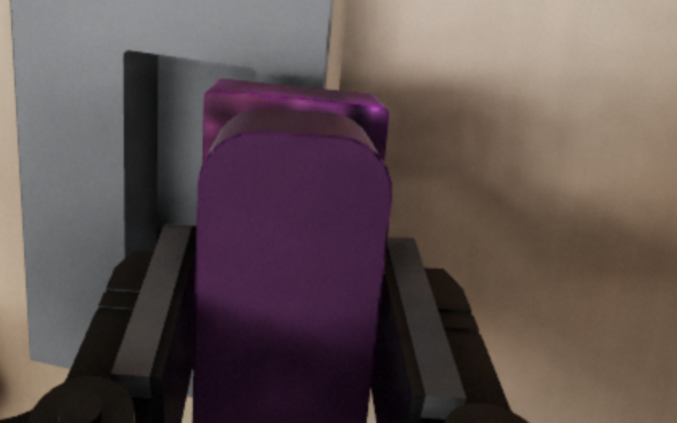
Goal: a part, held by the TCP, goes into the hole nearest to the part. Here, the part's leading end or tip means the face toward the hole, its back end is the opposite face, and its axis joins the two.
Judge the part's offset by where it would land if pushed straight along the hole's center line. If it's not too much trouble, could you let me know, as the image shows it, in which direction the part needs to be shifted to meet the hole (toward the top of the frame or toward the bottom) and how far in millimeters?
Toward the top of the frame, 2.7 mm

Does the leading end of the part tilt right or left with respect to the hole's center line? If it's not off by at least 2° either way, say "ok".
Left

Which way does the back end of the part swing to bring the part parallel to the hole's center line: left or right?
Left

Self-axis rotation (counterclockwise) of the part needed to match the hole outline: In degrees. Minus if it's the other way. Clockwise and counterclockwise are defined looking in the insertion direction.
-1
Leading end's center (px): (285, 238)
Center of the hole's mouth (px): (184, 192)
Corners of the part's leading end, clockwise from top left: (214, 78), (377, 86), (348, 380), (205, 369)
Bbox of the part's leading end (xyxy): [205, 78, 377, 380]
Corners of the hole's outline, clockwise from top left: (123, 50), (256, 62), (241, 323), (124, 300)
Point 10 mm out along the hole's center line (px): (168, 205)
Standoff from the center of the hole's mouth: 15.6 mm
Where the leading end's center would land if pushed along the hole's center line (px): (298, 213)
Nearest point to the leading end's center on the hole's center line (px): (159, 214)
